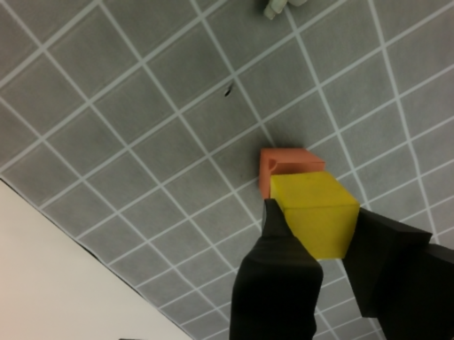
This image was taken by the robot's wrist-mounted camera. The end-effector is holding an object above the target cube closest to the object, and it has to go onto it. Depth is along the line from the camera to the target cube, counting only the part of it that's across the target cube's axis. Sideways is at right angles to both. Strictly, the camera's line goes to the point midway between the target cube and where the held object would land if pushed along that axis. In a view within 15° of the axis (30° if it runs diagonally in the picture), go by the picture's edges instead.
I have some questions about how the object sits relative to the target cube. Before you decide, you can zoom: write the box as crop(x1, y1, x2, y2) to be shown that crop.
crop(250, 120, 370, 240)
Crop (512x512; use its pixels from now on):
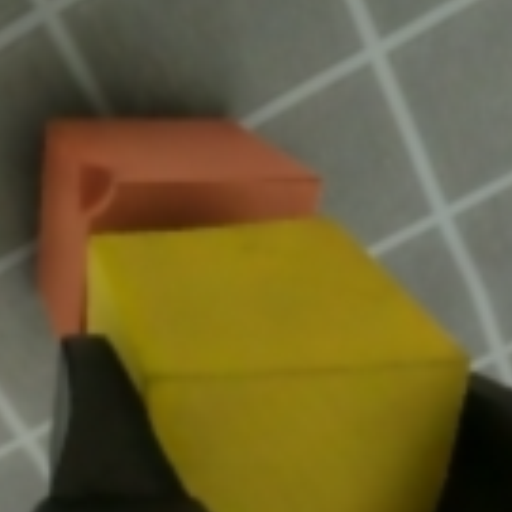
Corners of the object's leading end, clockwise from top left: [86, 227], [332, 215], [304, 422], [83, 430]
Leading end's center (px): [200, 329]
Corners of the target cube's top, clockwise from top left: [90, 182], [327, 177], [290, 378], [74, 385]
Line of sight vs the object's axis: 35°
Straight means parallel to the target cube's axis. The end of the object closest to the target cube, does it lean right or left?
It leans right.
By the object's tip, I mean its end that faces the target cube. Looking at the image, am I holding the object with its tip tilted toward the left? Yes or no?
No
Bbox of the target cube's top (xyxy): [74, 177, 327, 385]
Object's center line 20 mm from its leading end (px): [243, 411]
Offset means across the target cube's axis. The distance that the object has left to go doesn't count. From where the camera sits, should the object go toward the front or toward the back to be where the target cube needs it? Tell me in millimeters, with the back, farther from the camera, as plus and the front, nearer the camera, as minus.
-1 mm
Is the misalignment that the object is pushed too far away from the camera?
Yes
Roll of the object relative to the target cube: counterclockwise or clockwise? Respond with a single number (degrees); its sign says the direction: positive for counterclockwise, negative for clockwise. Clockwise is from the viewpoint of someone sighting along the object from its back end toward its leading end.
4
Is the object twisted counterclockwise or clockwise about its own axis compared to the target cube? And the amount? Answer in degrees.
4° counterclockwise
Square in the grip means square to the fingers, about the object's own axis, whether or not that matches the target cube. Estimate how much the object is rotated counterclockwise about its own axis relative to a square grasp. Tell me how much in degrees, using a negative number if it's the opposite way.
6
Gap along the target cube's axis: 8 mm
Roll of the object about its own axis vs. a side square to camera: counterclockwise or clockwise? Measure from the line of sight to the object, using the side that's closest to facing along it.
Clockwise
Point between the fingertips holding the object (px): [220, 391]
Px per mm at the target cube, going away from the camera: 5.5
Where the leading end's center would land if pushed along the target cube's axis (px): [182, 304]
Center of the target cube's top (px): [195, 285]
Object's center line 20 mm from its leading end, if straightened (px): [257, 407]
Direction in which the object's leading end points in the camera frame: [0.04, -0.40, 0.91]
